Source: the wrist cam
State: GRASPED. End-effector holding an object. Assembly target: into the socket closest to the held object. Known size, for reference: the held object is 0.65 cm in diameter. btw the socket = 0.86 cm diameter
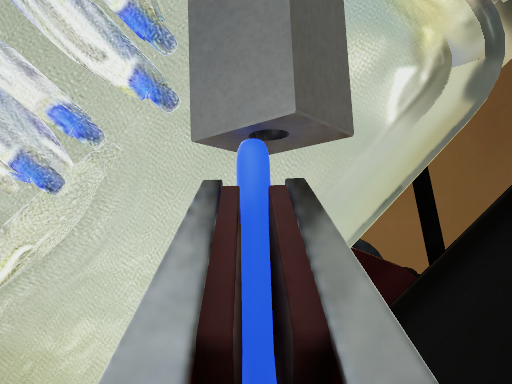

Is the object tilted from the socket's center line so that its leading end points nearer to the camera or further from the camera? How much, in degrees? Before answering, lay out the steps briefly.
If it were straight, the object would be seen about 75° from end-on
It's seen about 60° from end-on
Its tail end leans 75 - 60 = 15° nearer to the camera, so its leading end points further from the camera
So: further, 15°
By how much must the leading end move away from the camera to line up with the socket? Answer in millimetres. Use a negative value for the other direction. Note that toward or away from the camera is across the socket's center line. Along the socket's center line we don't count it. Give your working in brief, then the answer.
Leading end at (252, 142), socket at (268, 135)
Gap along the axis ≈ 2.3 mm
Pushed straight in, it lands at (251, 131)
Its miss has a component of 4.9 px nearer to the camera
Scale that way ≈ 1.37 px/mm
Offset = 4.9 / 1.37 = 3.6 mm
So: +3.6
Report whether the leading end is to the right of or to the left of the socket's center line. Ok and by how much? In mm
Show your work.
Leading end at (252, 142), socket at (268, 135)
Gap along the axis ≈ 2.3 mm
Pushed straight in, it lands at (251, 131)
Its miss has a component of 16.6 px to the left
Scale that way ≈ 4.92 px/mm
Offset = 16.6 / 4.92 = 3.4 mm
So: left, 3.4 mm
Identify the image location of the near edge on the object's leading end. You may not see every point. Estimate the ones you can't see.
(251, 134)
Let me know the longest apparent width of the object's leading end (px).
29 px
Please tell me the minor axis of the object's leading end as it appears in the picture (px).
14 px
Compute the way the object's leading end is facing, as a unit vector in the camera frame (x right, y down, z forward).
[-0.03, -0.92, 0.40]
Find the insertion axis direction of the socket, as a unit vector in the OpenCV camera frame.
[-0.04, -0.99, 0.14]
